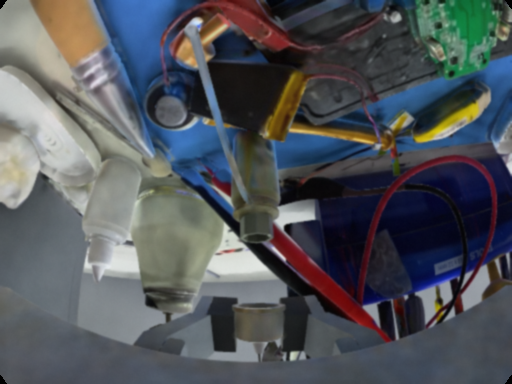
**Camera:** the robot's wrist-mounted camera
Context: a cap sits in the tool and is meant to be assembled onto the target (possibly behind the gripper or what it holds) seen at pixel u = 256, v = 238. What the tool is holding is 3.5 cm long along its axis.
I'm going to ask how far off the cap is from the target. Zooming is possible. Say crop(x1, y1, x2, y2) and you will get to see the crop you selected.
crop(150, 184, 350, 384)
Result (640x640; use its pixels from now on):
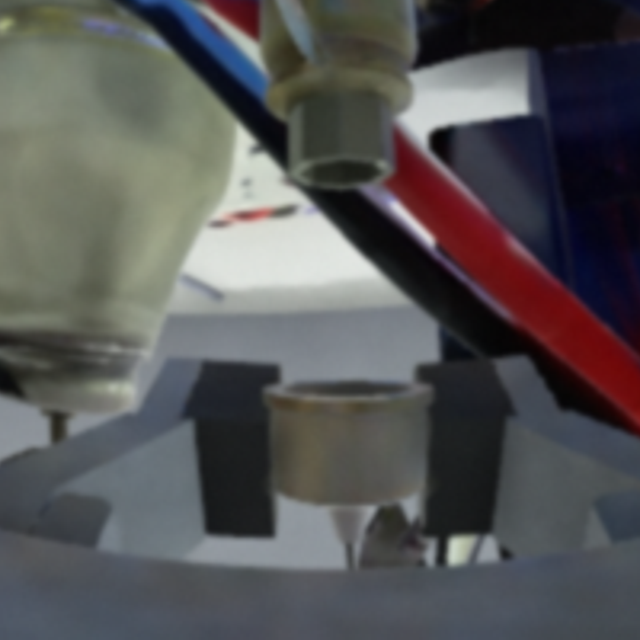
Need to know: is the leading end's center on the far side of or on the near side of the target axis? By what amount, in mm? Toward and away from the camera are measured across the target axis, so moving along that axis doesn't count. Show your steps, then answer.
Leading end at (348, 389), target at (342, 173)
Gap along the axis ≈ 27.5 mm
Pushed straight on, it lands at (340, 168)
Its miss has a component of 4.7 px to the near side
Scale that way ≈ 2.48 px/mm
Offset = 4.7 / 2.48 = 1.9 mm
=> 1.9 mm to the near side
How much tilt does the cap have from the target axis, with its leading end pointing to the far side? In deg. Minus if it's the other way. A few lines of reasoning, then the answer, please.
Leading end at (348, 389)
20 mm back along its center line: (349, 546)
If it were straight, that would be at (353, 552)
The difference has a component of 4.5 px to the far side
At about 1.76 px/mm, that's 4.5 / 1.76 = 2.6 mm
Its back end leans asin(2.6 / 20) = 7° that way, so its leading end points to the near side
=> -7
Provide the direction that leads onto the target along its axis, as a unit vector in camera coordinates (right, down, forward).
[-0.03, -0.86, 0.51]
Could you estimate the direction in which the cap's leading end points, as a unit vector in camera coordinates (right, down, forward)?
[-0.01, -0.92, 0.39]
